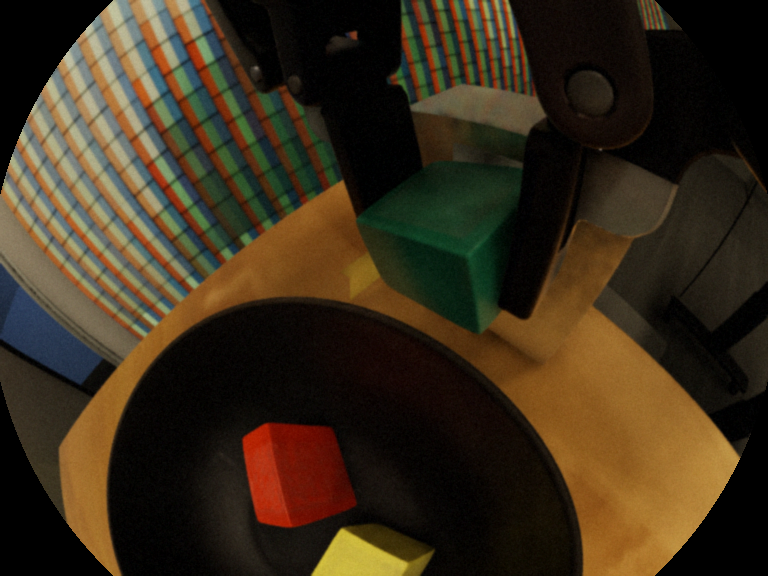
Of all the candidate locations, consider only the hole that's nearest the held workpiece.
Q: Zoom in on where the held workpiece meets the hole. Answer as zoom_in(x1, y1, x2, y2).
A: zoom_in(330, 70, 630, 370)
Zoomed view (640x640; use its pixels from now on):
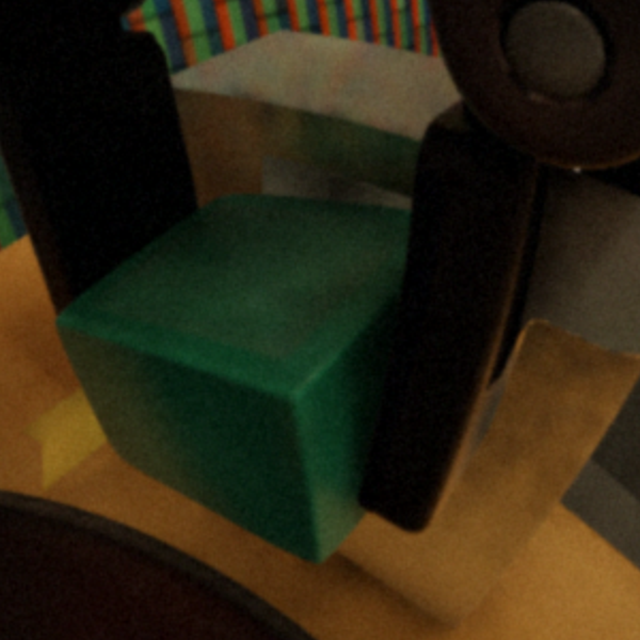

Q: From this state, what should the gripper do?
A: Roll the held workpiece 14° clockwise, as seen from its rear end. Shift the held workpiece 2 mm down in the image and 1 mm closer to the camera. Then slide it straight in.

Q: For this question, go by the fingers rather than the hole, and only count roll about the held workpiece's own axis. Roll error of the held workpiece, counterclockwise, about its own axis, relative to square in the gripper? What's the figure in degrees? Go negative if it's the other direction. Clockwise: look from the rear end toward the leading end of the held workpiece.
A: 12
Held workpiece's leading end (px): (343, 275)
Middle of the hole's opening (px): (370, 268)
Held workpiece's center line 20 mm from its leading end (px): (253, 362)
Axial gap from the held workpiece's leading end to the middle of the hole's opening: 3 mm
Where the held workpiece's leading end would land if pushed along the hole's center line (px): (355, 262)
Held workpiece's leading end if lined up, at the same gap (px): (359, 280)
